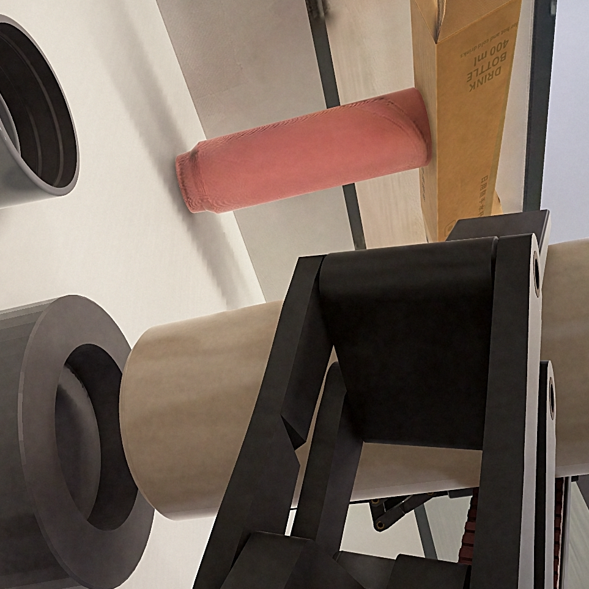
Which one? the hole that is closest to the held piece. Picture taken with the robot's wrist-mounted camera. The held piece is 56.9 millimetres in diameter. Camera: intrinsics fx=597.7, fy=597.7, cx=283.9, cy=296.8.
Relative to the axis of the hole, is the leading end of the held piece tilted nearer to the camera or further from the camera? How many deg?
7.4° further
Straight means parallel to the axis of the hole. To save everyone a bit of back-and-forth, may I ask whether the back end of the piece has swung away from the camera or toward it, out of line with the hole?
Toward
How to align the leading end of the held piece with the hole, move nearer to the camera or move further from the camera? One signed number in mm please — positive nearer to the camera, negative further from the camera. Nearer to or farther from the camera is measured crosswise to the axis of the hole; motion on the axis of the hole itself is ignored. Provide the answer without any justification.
-7.8
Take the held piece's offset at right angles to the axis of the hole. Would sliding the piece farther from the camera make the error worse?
No
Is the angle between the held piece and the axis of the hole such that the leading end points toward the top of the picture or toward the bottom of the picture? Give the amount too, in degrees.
1.9° up
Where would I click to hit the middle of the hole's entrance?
[103, 433]
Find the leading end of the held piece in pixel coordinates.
[166, 420]
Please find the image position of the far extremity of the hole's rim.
[138, 426]
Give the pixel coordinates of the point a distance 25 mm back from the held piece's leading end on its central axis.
[244, 408]
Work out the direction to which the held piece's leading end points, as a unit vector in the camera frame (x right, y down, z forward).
[-0.95, 0.19, 0.24]
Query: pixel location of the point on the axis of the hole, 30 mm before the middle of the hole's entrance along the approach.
[194, 415]
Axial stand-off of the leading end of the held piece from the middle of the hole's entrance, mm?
23.5 mm
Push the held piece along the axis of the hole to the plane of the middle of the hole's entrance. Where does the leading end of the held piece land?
[92, 435]
